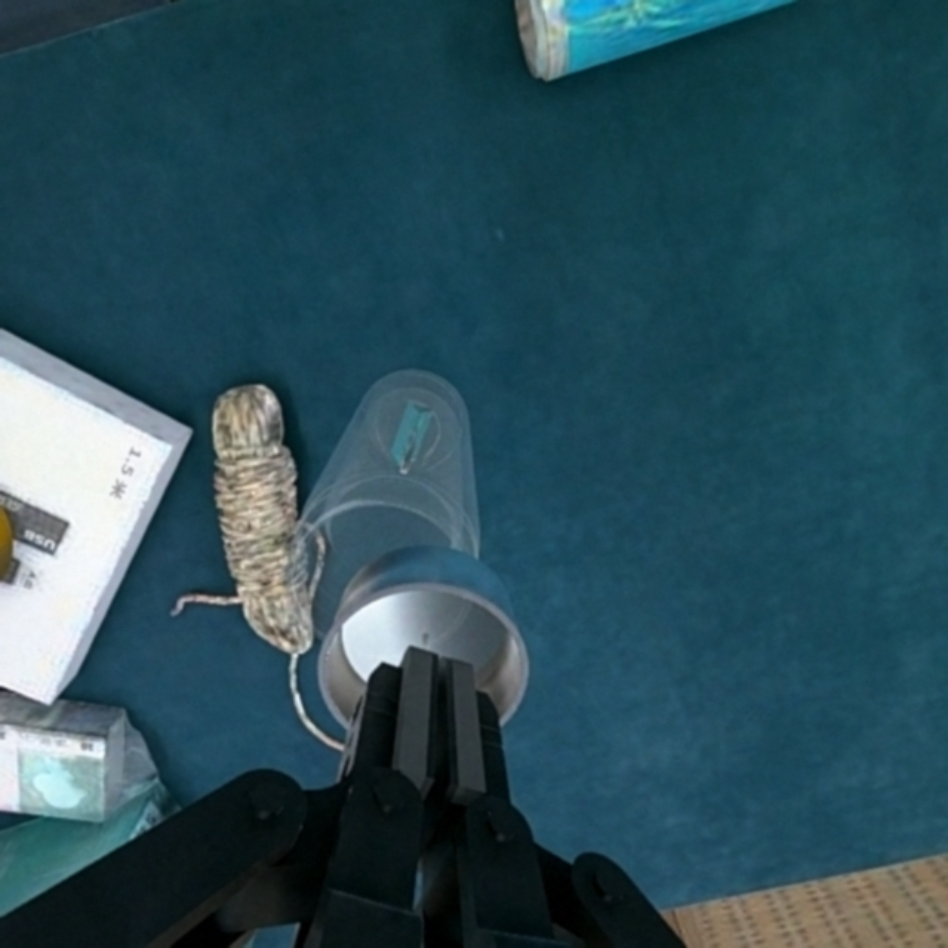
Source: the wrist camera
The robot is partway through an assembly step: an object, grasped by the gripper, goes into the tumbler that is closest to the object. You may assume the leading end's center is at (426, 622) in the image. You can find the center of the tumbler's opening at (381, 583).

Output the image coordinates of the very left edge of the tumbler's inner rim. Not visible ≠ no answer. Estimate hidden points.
(296, 572)
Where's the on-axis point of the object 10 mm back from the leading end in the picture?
(425, 645)
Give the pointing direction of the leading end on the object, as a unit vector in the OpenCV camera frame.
[-0.05, -0.36, 0.93]
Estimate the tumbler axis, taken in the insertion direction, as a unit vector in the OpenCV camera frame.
[-0.03, -0.36, 0.93]
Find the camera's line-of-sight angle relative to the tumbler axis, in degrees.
31 deg
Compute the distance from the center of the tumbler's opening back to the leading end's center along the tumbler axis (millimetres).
31.8 mm
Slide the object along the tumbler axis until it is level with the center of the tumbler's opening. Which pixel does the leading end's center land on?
(430, 564)
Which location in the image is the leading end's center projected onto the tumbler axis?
(369, 643)
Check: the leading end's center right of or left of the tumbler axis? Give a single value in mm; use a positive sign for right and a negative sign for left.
14.6
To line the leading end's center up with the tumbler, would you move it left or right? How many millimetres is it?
Left, 14.6 mm
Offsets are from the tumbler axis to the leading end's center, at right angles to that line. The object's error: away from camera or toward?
Toward the camera.
